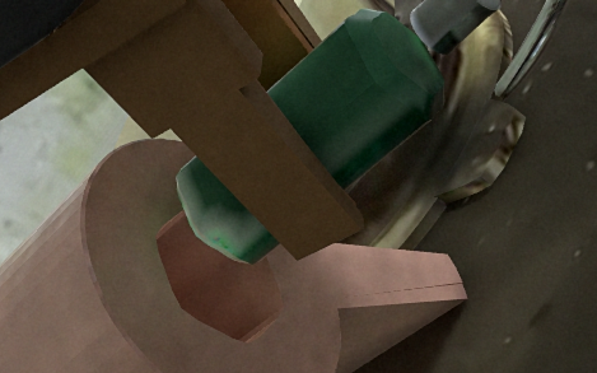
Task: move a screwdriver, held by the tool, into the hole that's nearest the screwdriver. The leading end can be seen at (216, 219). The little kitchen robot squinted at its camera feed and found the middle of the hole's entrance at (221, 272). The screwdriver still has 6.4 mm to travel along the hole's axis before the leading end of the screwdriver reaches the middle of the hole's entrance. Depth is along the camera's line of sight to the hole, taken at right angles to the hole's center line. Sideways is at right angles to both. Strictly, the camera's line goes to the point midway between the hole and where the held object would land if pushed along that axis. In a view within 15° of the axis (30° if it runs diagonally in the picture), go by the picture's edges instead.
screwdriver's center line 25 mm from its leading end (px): (305, 141)
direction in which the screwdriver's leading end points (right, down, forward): [-0.64, 0.51, 0.57]
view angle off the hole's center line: 51°
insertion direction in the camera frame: [-0.61, 0.47, 0.64]
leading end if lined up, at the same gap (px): (241, 256)
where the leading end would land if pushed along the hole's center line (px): (196, 236)
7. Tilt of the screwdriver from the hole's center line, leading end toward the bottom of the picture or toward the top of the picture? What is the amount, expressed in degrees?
0°
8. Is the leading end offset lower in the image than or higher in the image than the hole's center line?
higher
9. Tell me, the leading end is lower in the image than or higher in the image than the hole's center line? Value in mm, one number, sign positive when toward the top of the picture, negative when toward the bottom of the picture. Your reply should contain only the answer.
+8
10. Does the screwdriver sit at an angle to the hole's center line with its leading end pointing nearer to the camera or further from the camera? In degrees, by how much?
5° nearer
